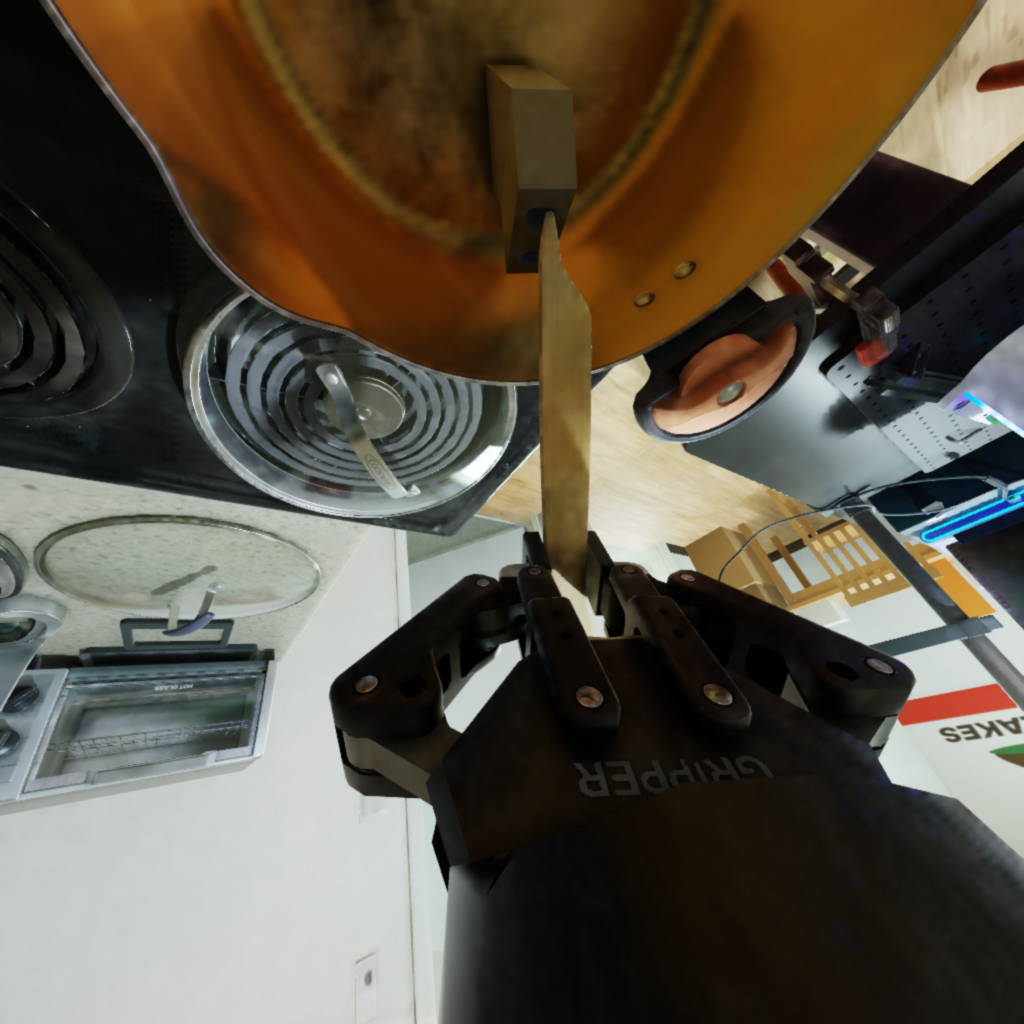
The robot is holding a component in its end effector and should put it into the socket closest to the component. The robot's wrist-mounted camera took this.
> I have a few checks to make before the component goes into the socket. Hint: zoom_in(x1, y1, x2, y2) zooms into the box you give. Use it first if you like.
zoom_in(500, 170, 630, 300)
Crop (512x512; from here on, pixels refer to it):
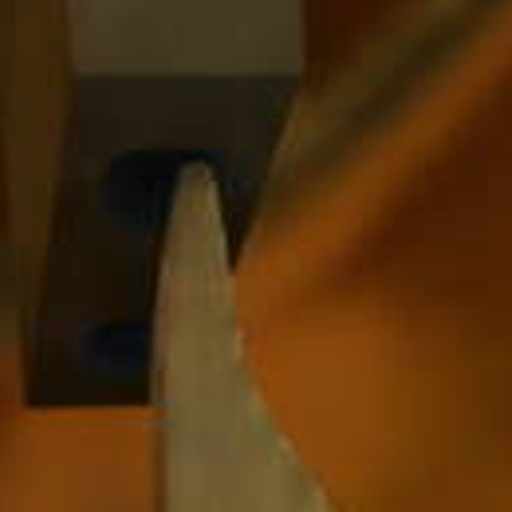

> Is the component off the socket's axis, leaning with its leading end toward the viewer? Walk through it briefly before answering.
Leading end at (194, 175)
30 mm back along its center line: (195, 457)
If it were straight, that would be at (211, 468)
The difference has a component of 11.6 px toward the viewer
At about 4.71 px/mm, that's 11.6 / 4.71 = 2.5 mm
Its tail end leans asin(2.5 / 30) = 5° that way, so its leading end points away from the viewer
Final answer: no

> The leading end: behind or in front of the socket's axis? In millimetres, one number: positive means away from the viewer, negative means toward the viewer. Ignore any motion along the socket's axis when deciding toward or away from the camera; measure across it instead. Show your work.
Leading end at (194, 175), socket at (161, 190)
Gap along the axis ≈ 1.4 mm
Pushed straight in, it lands at (193, 161)
Its miss has a component of 23.1 px toward the viewer
Scale that way ≈ 6.52 px/mm
Offset = 23.1 / 6.52 = 3.5 mm
Final answer: -3.5

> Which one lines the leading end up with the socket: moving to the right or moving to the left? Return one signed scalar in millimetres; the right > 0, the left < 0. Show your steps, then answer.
Leading end at (194, 175), socket at (161, 190)
Gap along the axis ≈ 1.4 mm
Pushed straight in, it lands at (193, 161)
Its miss has a component of 33.4 px to the right
Scale that way ≈ 9.36 px/mm
Offset = 33.4 / 9.36 = 3.6 mm
Final answer: -3.6
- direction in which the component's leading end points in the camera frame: [-0.01, -1.00, -0.01]
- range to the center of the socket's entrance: 20.3 cm
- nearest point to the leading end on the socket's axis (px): (162, 204)
